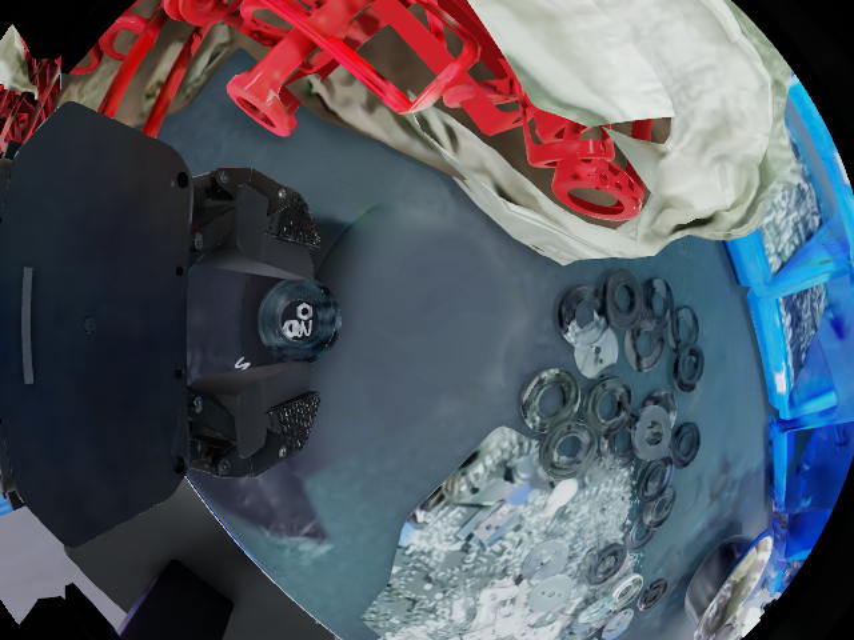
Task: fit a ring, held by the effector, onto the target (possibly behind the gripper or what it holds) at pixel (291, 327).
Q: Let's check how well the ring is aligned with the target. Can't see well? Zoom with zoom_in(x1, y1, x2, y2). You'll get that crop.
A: zoom_in(230, 210, 370, 350)
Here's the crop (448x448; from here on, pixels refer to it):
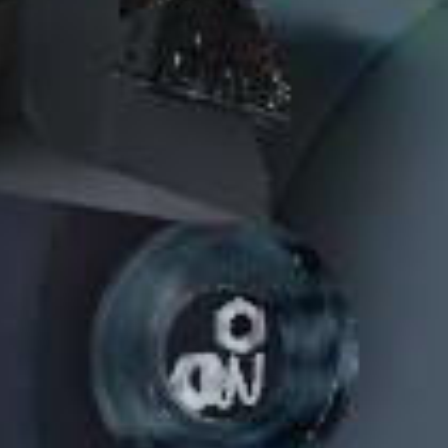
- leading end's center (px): x=226, y=355
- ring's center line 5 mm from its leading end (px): x=219, y=354
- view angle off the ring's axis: 13°
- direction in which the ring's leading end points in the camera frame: [-0.13, 0.02, 0.99]
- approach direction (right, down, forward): [-0.21, 0.02, 0.98]

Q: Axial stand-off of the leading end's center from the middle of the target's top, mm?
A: Can't tell exactly when looking along the axis: roughly 0 to 10 mm. A look from the side would settle it.
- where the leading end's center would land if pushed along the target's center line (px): x=229, y=355

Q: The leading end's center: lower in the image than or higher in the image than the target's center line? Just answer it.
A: higher
